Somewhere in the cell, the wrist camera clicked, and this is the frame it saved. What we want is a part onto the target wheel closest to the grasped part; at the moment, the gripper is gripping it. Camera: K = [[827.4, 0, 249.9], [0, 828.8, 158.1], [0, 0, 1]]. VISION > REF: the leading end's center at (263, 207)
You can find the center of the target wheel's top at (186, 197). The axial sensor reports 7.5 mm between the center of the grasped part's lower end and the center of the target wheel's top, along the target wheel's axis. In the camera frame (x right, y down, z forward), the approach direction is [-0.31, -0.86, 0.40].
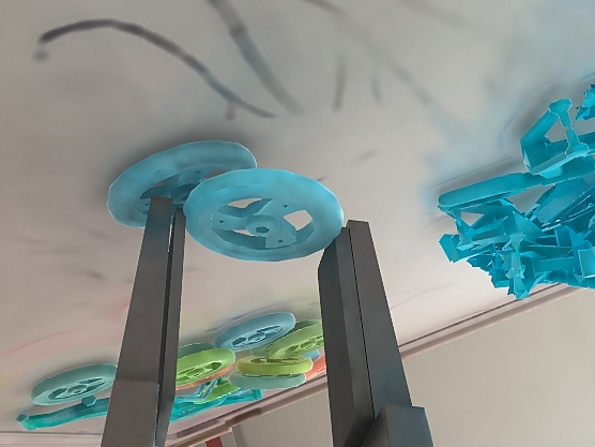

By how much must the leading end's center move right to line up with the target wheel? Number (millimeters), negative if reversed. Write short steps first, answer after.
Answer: Leading end at (263, 207), target wheel at (186, 197)
Gap along the axis ≈ 7.5 mm
Pushed straight on, it lands at (250, 173)
Its miss has a component of 69.1 px right
Scale that way ≈ 5.1 px/mm
Offset = 69.1 / 5.1 = 13.5 mm
=> -13.5
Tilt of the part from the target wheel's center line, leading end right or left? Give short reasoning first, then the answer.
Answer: Leading end at (263, 207)
10 mm back along its center line: (261, 253)
If it were straight, that would be at (280, 254)
The difference has a component of 17.6 px left
At about 5.35 px/mm, that's 17.6 / 5.35 = 3.3 mm
Its back end leans asin(3.3 / 10) = 19° that way, so its leading end points right
=> right
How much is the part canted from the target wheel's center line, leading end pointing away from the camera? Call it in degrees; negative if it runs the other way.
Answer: 12
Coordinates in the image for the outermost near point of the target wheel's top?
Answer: (172, 168)
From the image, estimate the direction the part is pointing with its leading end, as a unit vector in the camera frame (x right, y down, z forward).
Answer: [0.04, -0.83, 0.56]
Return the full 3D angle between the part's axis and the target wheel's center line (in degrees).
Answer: 22
